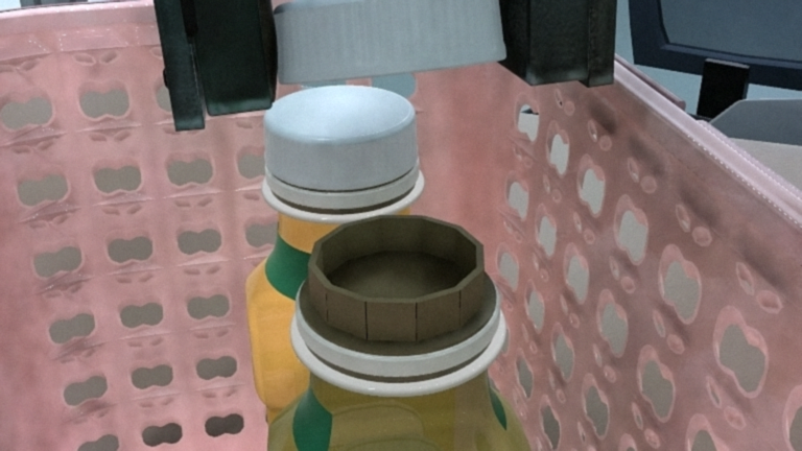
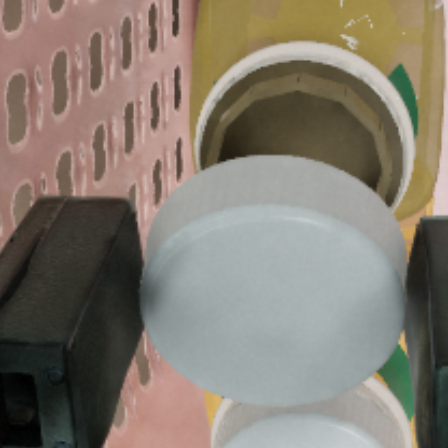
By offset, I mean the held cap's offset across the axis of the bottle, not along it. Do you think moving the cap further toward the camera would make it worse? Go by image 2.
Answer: No
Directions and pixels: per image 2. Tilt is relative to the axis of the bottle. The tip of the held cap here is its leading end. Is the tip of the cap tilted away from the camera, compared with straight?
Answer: No
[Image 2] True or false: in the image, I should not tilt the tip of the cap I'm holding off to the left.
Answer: True
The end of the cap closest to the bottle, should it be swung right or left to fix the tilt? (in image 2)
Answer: It should be swung right.
